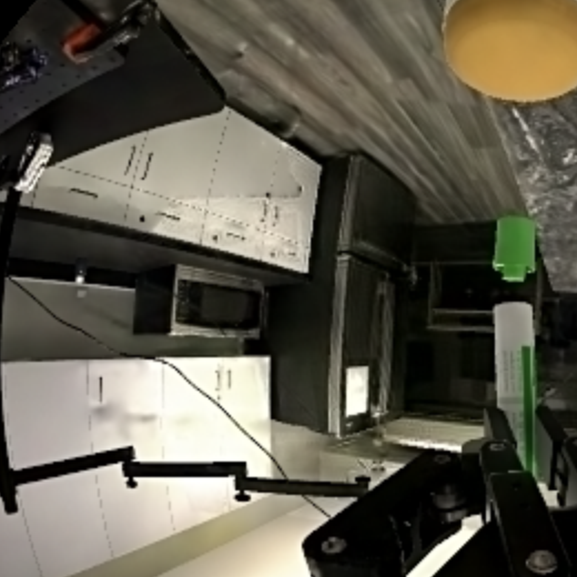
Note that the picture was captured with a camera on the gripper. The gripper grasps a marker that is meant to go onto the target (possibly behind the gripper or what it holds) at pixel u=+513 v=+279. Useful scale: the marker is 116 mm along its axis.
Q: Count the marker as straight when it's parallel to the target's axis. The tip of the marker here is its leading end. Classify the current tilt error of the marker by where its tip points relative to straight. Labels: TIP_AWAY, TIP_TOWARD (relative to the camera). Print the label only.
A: TIP_AWAY
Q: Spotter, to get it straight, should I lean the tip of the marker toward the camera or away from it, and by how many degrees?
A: Toward the camera, 7°
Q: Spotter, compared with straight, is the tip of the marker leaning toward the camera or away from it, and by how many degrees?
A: Away from the camera, 7°
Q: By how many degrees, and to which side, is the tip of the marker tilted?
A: 6° to the left
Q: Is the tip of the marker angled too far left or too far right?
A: Too far left
